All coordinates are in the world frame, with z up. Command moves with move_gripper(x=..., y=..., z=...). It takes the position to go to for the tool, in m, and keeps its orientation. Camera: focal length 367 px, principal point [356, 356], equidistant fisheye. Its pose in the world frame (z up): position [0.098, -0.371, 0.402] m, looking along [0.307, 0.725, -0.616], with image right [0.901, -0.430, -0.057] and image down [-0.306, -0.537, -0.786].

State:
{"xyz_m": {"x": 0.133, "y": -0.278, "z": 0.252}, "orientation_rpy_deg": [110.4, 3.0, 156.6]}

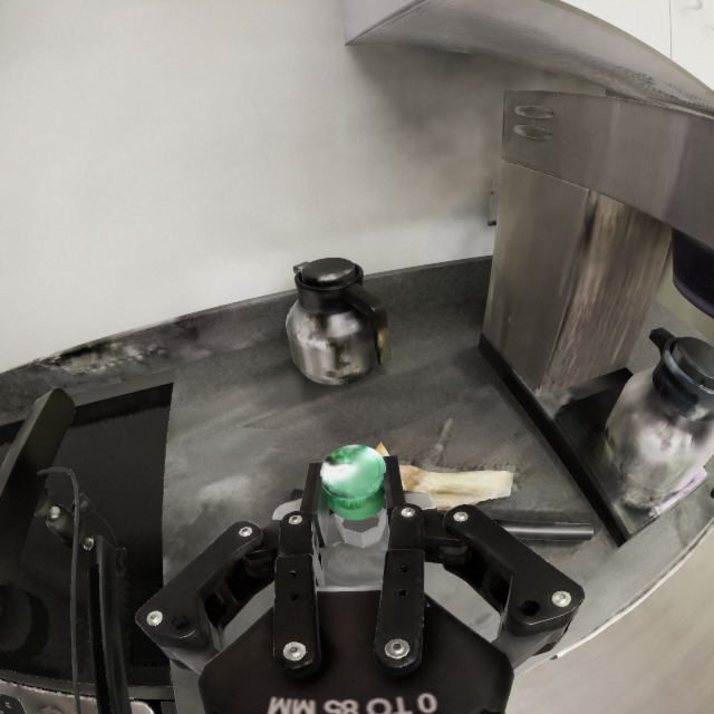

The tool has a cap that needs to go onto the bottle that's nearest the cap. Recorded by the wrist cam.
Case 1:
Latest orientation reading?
[110.4, 3.0, 156.6]
